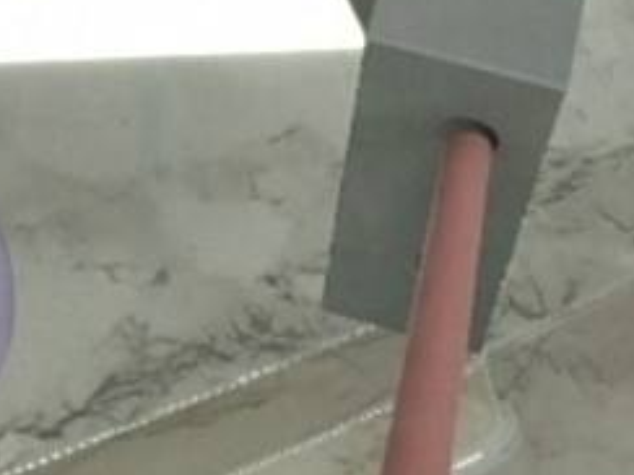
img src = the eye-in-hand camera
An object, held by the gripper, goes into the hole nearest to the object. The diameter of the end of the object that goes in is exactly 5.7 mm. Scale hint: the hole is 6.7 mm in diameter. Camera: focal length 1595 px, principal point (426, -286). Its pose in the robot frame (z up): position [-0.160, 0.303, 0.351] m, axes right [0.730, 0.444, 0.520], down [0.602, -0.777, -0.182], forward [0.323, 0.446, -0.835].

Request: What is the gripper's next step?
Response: Tilt the object's back end 3.3° left, pivoting on its leading end. Move the object 1.5 mm away from the camera. Then slide it straight in.
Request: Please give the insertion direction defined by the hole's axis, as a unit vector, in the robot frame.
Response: [0.00, 0.93, -0.38]
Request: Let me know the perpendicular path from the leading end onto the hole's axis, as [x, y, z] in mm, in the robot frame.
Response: [0.7, -0.5, -1.3]
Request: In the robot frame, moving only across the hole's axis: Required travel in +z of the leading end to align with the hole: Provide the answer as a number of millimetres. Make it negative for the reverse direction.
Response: -1.3
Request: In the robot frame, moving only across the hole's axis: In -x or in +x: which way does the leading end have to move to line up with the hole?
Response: +x
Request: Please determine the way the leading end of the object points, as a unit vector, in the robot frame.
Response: [-0.04, 0.91, -0.41]
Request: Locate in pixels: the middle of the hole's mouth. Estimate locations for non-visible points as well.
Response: (468, 136)
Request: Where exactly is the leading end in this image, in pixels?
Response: (469, 139)
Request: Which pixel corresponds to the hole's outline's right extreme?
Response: (499, 144)
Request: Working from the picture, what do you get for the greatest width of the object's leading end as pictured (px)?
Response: 45 px
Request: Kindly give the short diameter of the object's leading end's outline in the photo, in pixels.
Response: 25 px
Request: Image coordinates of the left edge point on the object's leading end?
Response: (447, 134)
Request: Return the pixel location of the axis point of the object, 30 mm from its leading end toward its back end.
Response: (423, 424)
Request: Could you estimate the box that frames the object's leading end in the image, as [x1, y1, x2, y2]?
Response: [447, 126, 491, 152]
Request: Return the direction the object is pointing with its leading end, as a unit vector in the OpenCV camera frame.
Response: [0.16, -0.66, 0.73]
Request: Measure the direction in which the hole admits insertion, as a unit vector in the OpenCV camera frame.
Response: [0.22, -0.65, 0.73]
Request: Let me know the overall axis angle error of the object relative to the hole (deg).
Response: 3.4°
